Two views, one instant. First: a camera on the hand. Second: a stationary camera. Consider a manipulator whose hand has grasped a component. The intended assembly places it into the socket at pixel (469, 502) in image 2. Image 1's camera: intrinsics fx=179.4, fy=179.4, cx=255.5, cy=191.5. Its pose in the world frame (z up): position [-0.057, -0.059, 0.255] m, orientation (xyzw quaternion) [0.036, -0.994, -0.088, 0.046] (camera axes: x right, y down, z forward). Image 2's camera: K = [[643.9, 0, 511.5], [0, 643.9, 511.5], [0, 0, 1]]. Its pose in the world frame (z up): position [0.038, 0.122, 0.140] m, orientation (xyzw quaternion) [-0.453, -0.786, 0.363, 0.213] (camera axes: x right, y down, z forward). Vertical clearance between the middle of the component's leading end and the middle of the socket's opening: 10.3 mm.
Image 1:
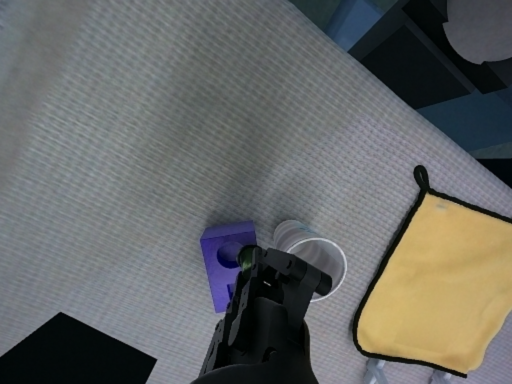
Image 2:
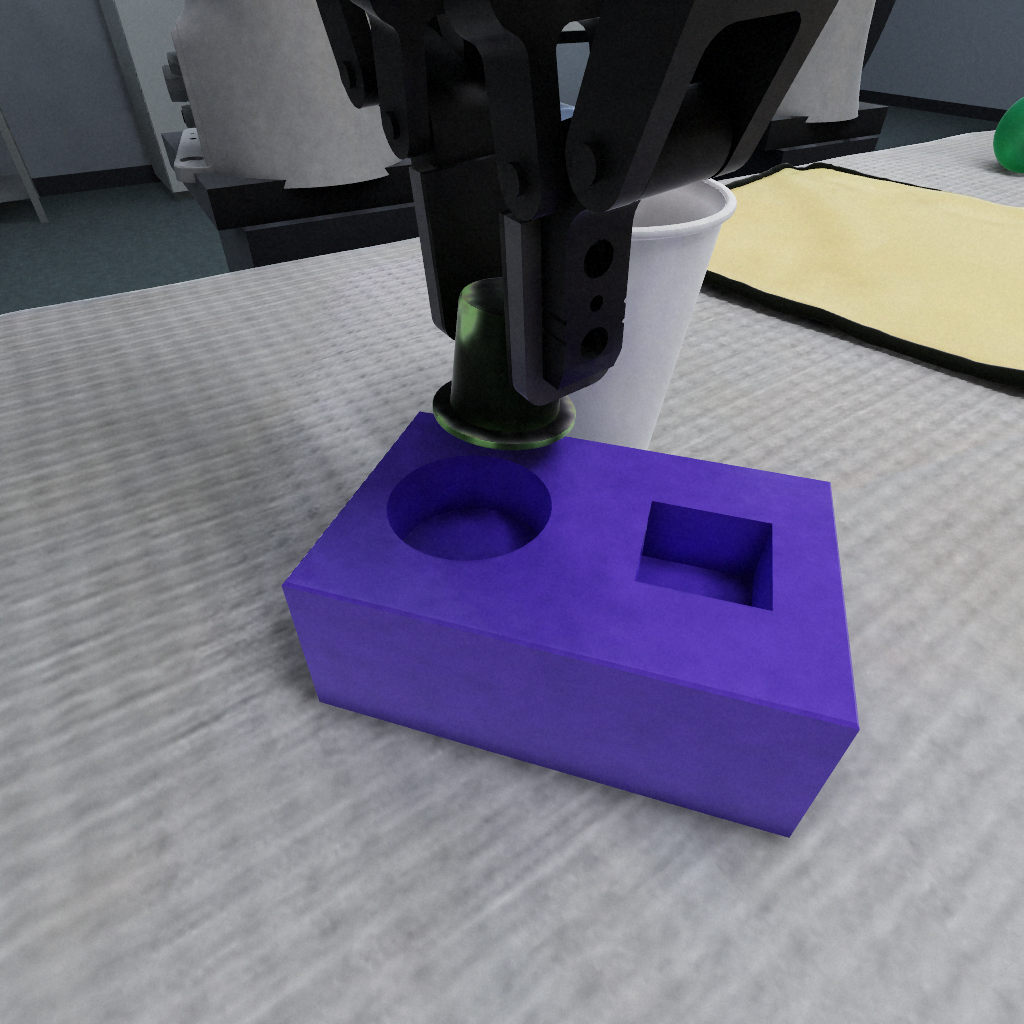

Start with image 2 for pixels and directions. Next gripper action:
Swing the component's tail end 4.6° left, pivoting on its leading end. Shift the component 8.5 mm left and 21.8 mm towards the camera. Then slide it straight in.
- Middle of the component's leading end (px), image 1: [250, 256]
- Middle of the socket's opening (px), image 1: [231, 255]
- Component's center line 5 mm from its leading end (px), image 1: [251, 259]
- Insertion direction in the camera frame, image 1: [-0.09, -0.18, 0.98]
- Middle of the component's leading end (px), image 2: [504, 411]
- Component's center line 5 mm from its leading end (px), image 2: [505, 393]
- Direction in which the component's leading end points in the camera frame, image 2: [-0.09, 0.78, 0.62]
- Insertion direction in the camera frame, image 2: [-0.01, 0.76, 0.65]
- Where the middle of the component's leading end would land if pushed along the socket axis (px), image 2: [504, 447]
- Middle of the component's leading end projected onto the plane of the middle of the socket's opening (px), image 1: [250, 252]
